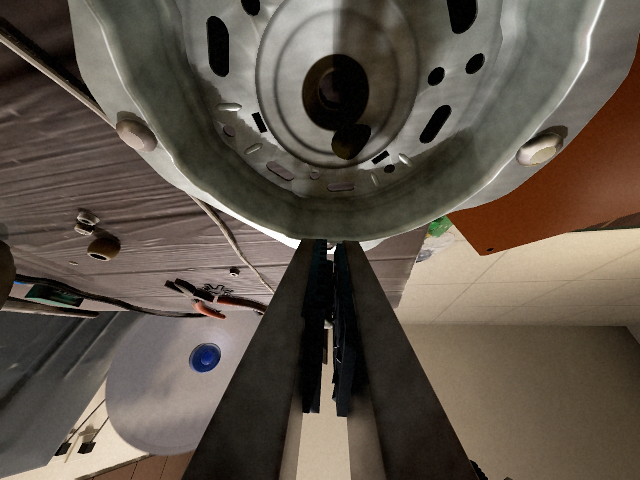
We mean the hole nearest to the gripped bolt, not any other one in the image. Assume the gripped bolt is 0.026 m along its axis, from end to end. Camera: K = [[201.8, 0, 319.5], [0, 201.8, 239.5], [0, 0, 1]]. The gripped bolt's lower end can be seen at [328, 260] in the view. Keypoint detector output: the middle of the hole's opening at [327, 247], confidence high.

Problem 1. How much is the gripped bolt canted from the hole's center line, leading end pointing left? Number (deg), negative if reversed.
-0.6
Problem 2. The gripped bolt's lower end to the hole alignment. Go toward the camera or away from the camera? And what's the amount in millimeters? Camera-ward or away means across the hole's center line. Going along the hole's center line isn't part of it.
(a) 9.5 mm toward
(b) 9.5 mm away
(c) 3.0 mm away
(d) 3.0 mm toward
d
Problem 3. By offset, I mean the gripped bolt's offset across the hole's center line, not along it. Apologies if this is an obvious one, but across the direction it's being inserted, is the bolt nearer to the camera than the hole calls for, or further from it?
further
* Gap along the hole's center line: 4.7 mm
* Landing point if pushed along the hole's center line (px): [328, 250]
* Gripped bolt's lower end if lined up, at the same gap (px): [327, 256]
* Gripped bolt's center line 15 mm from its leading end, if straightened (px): [327, 295]
